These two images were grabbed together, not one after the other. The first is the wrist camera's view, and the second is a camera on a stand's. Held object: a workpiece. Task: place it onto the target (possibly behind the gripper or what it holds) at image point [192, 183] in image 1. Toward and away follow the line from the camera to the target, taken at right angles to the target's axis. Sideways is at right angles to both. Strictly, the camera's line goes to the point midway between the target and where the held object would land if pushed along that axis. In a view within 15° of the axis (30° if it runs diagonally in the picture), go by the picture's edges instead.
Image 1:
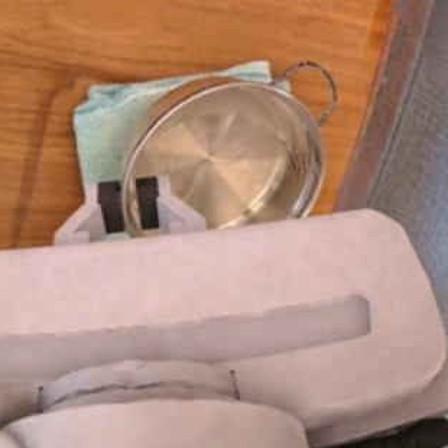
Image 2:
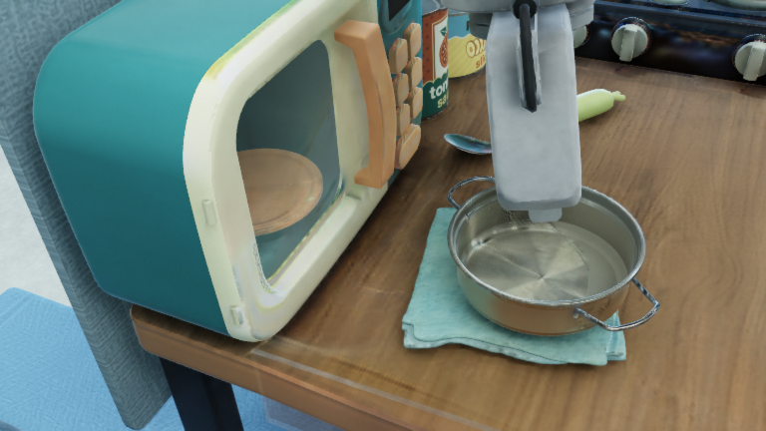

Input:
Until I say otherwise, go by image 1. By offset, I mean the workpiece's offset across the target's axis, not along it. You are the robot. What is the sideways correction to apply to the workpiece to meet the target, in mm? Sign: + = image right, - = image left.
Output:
-13.6 mm
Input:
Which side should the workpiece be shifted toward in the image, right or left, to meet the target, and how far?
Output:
Left, 13.6 mm
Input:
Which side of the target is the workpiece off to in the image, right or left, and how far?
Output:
Right, 13.6 mm
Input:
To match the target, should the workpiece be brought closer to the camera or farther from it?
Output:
Farther
